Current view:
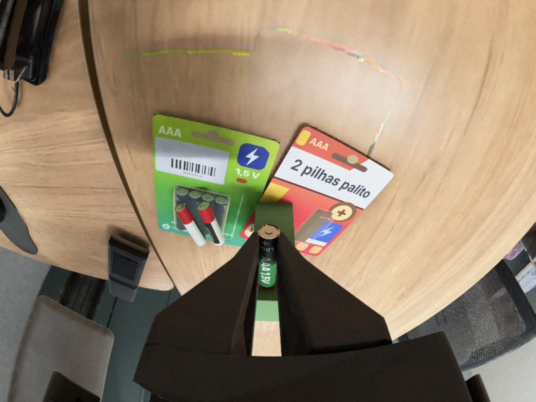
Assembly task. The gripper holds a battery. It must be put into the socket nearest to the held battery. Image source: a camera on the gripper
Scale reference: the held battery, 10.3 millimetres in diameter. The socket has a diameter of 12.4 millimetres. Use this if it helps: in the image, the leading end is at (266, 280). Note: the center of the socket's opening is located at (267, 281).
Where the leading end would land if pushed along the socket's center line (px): (266, 280)
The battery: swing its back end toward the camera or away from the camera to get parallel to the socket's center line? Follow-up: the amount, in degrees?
Toward, 3.6°
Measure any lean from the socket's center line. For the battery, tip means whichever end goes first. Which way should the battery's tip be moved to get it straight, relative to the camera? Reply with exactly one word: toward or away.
away
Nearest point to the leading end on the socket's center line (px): (267, 280)
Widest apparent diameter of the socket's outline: 21 px
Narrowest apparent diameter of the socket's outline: 18 px
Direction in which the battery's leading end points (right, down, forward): [-0.02, 0.77, 0.64]
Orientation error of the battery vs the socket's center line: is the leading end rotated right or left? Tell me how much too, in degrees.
Right, 0.6°
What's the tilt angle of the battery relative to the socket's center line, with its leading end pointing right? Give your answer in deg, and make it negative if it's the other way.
0.6
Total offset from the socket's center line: 0 mm
